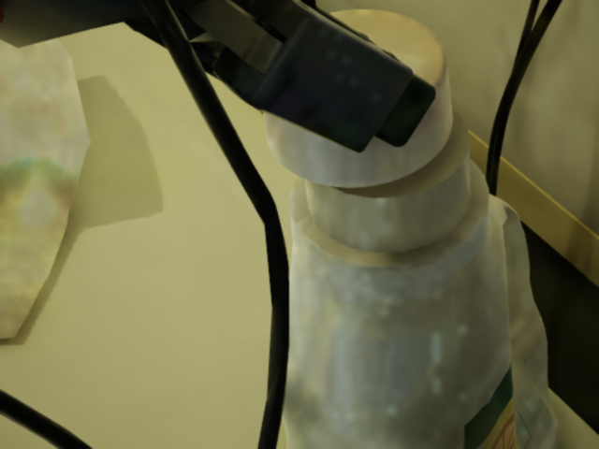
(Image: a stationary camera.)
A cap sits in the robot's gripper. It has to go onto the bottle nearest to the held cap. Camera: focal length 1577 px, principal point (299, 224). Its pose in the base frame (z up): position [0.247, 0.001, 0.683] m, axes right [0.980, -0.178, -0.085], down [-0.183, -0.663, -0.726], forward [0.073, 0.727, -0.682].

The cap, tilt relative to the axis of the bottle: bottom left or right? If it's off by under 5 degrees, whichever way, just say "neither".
neither

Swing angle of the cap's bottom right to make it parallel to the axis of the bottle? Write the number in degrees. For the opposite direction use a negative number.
-1

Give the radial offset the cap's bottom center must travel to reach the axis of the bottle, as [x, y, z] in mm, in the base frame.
[7.3, -5.5, 0.0]

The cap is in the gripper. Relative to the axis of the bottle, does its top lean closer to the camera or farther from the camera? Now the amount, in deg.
0 degrees

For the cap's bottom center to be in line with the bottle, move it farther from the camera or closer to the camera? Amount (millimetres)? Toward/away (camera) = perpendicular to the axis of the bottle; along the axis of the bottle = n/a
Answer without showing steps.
closer, 4.2 mm

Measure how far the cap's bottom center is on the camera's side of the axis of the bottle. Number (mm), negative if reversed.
-4.2

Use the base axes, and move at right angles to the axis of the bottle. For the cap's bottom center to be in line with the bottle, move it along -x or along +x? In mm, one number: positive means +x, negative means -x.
+7.3

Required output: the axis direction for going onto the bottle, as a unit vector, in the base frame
[0.00, 0.00, -1.00]

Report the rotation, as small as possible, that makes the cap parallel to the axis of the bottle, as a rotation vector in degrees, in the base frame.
[0, 1, 0]
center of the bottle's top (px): (384, 141)
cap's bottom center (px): (359, 127)
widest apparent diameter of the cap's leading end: 186 px
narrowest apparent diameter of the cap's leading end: 119 px
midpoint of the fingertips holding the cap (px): (360, 75)
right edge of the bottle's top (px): (469, 135)
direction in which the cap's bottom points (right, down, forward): [0.11, 0.72, 0.68]
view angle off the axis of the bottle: 50 degrees
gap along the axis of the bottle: 3.3 mm
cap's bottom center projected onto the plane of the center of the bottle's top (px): (359, 134)
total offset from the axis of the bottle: 9.1 mm
